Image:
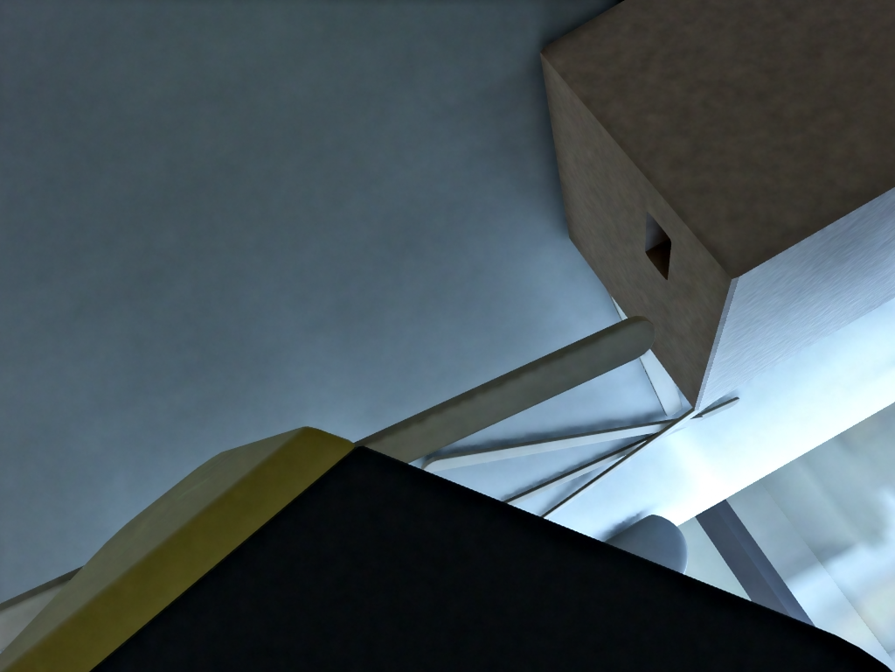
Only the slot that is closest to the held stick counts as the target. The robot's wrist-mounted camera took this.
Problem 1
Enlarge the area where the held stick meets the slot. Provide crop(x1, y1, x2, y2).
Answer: crop(370, 60, 760, 450)
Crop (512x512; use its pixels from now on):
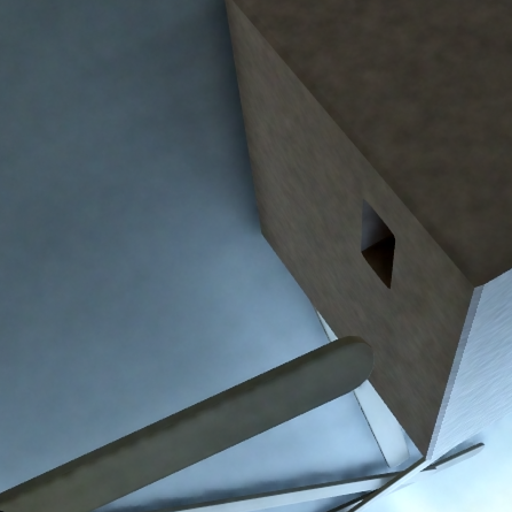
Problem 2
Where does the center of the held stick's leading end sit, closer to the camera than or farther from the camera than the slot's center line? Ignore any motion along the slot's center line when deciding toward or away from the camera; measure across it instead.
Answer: Farther
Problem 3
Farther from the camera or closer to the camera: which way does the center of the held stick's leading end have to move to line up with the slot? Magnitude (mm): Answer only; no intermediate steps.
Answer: 8.2 mm closer
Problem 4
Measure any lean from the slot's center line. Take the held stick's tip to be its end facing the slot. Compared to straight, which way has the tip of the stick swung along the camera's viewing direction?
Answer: Away from the camera
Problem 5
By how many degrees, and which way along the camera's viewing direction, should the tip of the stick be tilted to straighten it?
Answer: 5° toward the camera
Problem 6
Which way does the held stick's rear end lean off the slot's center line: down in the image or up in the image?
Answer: Up
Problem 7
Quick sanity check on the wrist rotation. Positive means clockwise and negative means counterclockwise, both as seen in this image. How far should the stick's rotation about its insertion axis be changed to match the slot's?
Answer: 22°
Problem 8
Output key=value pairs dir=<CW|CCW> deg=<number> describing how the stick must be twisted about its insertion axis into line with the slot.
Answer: dir=CW deg=22
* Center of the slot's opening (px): (377, 245)
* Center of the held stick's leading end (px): (372, 353)
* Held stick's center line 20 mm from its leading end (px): (182, 440)
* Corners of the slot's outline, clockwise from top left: (362, 196), (395, 236), (390, 291), (360, 254)
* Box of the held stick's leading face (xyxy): [366, 328, 377, 377]
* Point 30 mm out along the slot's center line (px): (79, 418)
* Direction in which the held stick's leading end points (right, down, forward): [0.91, -0.41, 0.06]
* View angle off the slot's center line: 73°
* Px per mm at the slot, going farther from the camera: 3.6
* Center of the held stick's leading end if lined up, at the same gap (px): (345, 264)
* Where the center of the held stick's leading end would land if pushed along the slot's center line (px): (401, 336)
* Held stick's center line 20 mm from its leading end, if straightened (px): (190, 458)
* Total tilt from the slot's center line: 7°
